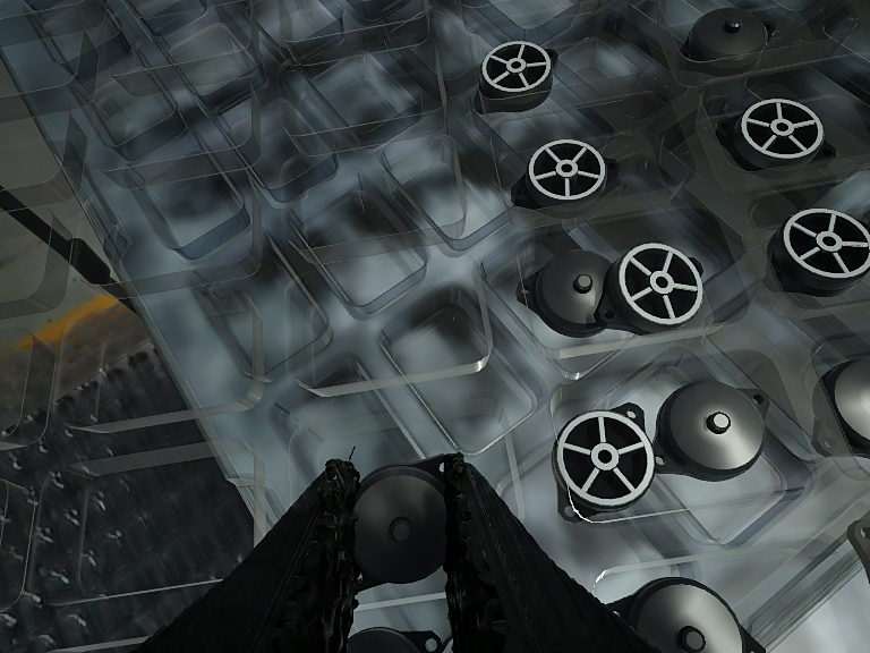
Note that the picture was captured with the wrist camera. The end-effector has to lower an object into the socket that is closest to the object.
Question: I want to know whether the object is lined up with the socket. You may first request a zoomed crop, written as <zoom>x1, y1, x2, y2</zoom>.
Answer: <zoom>240, 143, 750, 653</zoom>
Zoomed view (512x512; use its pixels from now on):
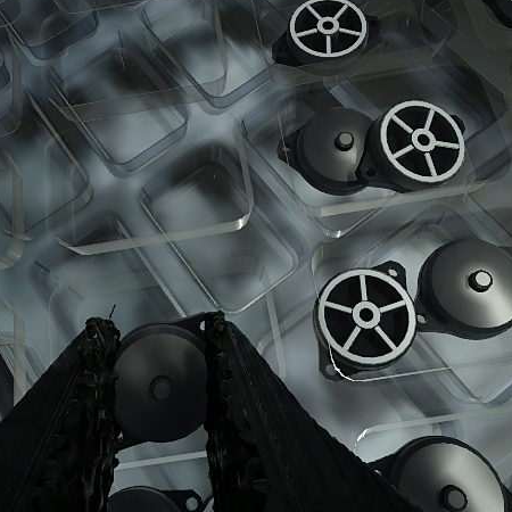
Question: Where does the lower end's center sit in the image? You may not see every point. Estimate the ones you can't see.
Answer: x=161, y=377
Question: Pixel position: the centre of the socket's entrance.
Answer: x=165, y=335
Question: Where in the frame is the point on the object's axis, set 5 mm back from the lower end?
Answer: x=161, y=384
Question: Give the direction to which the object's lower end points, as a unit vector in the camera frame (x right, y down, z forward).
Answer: [-0.06, 0.09, 0.99]
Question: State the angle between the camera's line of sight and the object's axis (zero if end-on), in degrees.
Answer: 13
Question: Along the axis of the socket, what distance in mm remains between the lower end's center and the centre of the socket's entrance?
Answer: Hard to tell from nearly end-on: probably 0 to 9 mm. A side view would settle it.
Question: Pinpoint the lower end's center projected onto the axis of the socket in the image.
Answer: x=161, y=330
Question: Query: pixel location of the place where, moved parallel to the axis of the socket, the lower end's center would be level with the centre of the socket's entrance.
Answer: x=166, y=380
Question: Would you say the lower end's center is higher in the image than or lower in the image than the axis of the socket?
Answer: lower
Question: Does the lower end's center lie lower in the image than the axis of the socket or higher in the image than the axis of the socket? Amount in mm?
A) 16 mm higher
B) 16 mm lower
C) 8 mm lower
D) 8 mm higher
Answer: C
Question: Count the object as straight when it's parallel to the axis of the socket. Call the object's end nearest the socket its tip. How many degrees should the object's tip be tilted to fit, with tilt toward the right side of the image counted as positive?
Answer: 9°
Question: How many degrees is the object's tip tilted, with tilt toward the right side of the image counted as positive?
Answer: -9°
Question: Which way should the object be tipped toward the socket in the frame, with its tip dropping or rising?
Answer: dropping
